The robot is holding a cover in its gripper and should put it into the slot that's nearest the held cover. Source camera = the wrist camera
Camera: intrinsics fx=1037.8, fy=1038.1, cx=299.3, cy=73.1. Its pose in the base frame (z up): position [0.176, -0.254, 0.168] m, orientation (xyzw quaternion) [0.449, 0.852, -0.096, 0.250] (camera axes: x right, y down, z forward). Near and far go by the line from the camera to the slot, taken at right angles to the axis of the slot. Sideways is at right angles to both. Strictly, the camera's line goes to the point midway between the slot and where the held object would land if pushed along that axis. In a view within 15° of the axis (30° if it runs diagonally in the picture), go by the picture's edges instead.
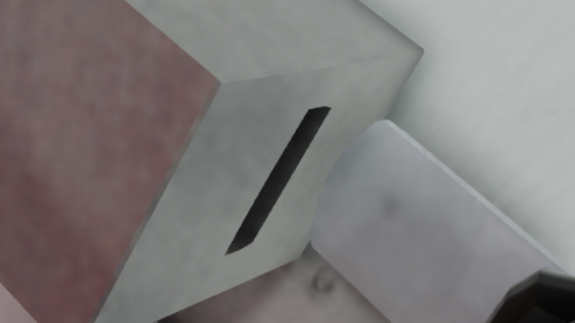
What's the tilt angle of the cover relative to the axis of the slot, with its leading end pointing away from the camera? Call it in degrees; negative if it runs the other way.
4
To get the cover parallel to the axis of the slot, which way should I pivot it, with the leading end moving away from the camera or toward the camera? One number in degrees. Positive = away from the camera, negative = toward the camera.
-4
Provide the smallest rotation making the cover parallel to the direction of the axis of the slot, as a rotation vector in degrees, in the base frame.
[-4, 0, -1]
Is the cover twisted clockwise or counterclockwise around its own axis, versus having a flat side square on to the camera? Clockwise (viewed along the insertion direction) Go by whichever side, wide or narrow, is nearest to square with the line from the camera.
counterclockwise
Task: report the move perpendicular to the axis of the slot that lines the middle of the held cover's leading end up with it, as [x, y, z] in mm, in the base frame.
[6.6, 0.0, 2.6]
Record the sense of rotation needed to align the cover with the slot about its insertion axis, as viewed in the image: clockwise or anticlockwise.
clockwise
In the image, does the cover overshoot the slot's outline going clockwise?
No.
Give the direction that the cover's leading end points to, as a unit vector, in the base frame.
[0.01, -1.00, -0.07]
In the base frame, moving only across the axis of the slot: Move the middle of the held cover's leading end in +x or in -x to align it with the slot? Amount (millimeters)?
+x, 6.6 mm
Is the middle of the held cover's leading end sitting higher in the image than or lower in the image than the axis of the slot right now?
higher
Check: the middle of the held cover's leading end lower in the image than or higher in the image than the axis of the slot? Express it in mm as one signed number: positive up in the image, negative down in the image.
7.1
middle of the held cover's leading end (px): x=334, y=171
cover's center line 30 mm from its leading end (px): x=480, y=299
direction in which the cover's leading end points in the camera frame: [-0.68, -0.57, 0.46]
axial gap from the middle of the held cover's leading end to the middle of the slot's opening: 6.4 mm
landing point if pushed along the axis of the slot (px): x=305, y=146
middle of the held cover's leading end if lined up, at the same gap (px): x=306, y=206
